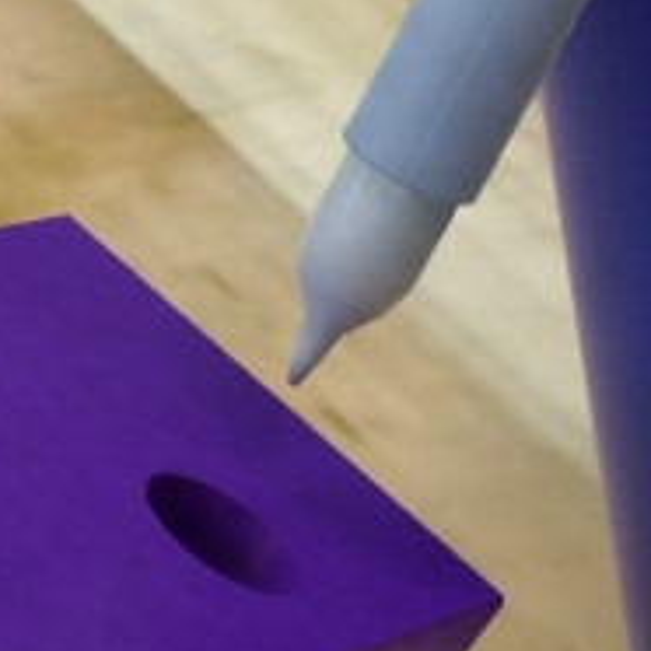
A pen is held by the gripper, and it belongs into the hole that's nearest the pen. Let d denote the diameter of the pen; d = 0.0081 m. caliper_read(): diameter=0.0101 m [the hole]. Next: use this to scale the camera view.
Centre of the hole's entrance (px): [223, 533]
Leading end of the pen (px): [291, 384]
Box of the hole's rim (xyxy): [145, 473, 301, 595]
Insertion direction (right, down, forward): [-0.51, 0.76, 0.41]
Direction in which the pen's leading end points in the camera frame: [-0.42, 0.83, 0.36]
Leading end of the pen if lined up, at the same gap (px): [295, 435]
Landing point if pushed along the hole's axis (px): [222, 480]

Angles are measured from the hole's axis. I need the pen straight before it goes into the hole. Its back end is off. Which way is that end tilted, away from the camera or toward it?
Away from the camera.

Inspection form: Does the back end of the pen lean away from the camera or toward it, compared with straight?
The back end leans 2° away from the camera.

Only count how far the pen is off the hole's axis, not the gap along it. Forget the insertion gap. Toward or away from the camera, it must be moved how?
Toward the camera

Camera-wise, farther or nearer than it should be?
Farther

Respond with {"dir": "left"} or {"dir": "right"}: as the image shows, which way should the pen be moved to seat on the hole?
{"dir": "right"}
